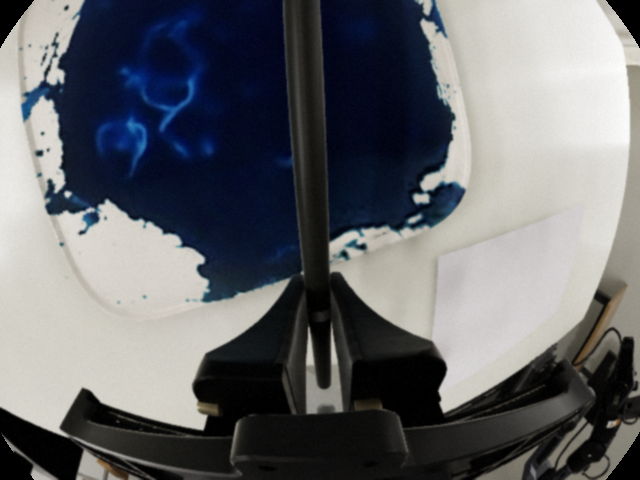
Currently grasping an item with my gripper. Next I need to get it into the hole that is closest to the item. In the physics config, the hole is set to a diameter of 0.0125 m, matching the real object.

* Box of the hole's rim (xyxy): [316, 402, 335, 418]
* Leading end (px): (324, 386)
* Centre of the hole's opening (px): (326, 410)
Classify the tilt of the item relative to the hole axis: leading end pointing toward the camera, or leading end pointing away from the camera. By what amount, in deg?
Away, 1°
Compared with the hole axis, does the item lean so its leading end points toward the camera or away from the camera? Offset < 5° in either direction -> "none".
none
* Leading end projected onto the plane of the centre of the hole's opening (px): (325, 413)
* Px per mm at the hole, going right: 1.5
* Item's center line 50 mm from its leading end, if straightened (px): (321, 322)
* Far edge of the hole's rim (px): (325, 402)
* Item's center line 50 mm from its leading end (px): (320, 323)
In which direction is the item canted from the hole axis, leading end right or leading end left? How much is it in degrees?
Right, 1°
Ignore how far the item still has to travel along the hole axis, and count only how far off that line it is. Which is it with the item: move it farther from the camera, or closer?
Move it farther from the camera, 3 mm.
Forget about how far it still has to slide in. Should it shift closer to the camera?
No
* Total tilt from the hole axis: 1°
